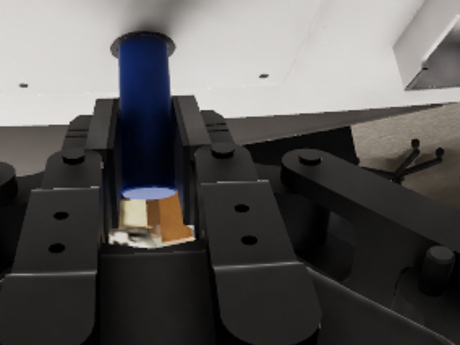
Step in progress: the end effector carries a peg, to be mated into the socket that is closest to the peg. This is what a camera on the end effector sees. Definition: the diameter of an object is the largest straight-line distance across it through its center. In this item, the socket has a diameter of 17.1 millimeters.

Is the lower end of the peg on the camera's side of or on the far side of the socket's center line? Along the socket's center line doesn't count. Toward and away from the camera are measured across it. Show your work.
Leading end at [143, 45], socket at [143, 49]
Gap along the axis ≈ 0.4 mm
Pushed straight in, it lands at [142, 44]
Its miss has a component of 4.1 px towards the camera
Scale that way ≈ 1.56 px/mm
Offset = 4.1 / 1.56 = 2.6 mm
So: camera's side

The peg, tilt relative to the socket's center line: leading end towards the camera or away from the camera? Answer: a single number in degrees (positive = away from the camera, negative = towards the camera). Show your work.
Leading end at [143, 45]
30 mm back along its center line: [146, 132]
If it were straight, that would be at [146, 131]
The difference has a component of 1.1 px away from the camera
At about 1.22 px/mm, that's 1.1 / 1.22 = 0.9 mm
Its back end leans asin(0.9 / 30) = 2° that way, so its leading end points towards the camera
So: -2

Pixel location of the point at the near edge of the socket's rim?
[142, 35]

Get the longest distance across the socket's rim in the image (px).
52 px

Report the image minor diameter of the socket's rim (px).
26 px

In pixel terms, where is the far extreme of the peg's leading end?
[143, 57]

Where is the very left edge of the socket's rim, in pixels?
[117, 50]
